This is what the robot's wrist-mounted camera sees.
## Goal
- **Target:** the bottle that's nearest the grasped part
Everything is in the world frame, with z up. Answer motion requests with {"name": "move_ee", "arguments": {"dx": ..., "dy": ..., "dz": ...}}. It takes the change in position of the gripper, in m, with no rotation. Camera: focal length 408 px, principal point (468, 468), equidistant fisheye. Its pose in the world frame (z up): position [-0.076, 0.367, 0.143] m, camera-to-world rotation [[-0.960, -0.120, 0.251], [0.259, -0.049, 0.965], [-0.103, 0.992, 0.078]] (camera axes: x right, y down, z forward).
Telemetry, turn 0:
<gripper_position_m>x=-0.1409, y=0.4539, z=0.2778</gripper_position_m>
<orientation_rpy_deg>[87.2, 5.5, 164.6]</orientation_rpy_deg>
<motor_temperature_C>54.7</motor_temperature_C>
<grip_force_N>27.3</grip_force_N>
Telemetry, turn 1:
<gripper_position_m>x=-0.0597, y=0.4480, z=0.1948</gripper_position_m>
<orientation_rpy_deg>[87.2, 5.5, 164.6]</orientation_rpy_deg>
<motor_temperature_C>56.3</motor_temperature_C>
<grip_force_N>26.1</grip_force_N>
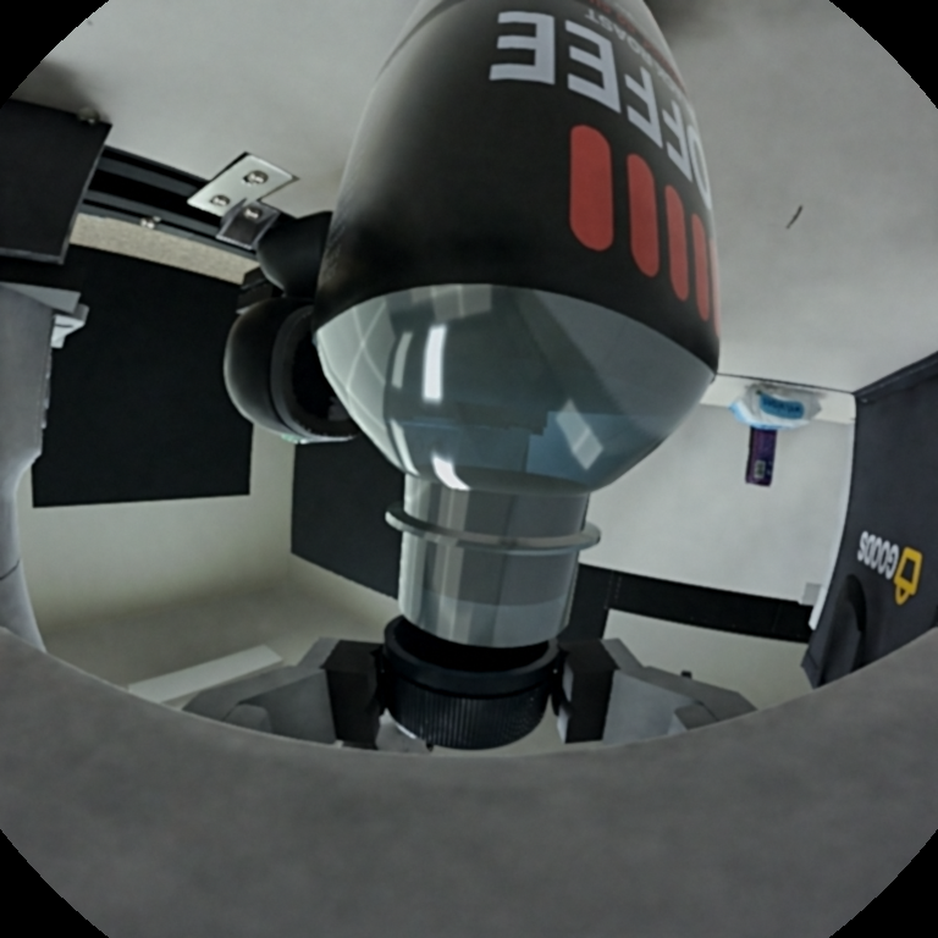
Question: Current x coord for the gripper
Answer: -0.0597
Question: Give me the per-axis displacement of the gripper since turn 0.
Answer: x=0.0812, y=-0.0059, z=-0.0830
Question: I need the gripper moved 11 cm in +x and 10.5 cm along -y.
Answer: {"name": "move_ee", "arguments": {"dx": 0.1100, "dy": -0.1050, "dz": 0.0000}}
